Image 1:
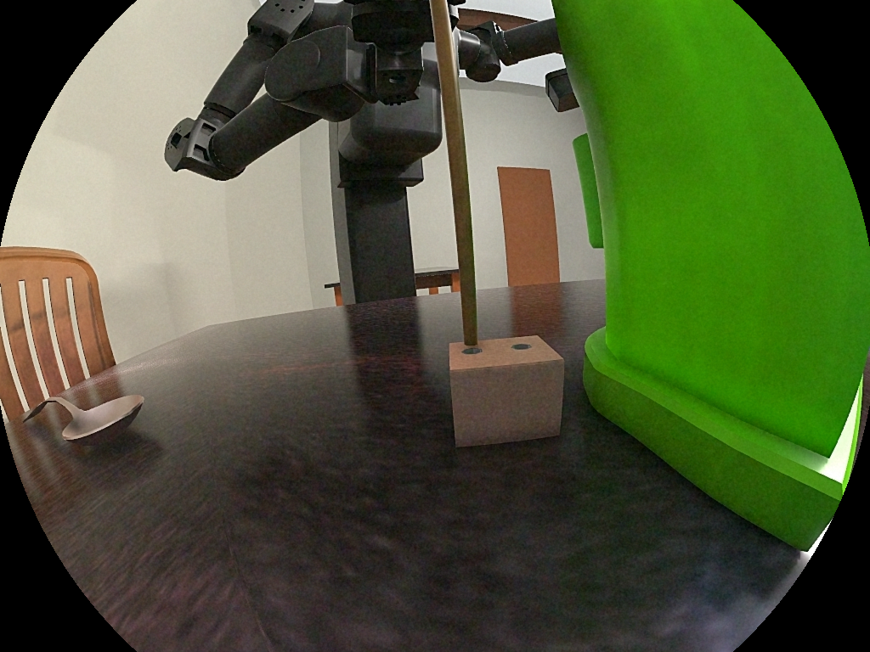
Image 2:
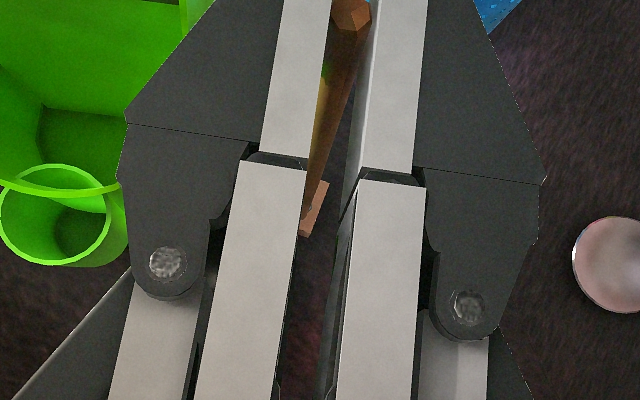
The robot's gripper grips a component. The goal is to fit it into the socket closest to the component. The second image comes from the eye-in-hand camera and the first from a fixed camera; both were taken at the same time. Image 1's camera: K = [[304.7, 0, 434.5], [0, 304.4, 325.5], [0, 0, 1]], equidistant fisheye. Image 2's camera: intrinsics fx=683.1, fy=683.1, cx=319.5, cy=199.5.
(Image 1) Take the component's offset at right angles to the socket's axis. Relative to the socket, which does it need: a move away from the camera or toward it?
toward
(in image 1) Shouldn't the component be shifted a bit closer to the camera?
Yes
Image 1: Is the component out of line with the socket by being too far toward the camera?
No
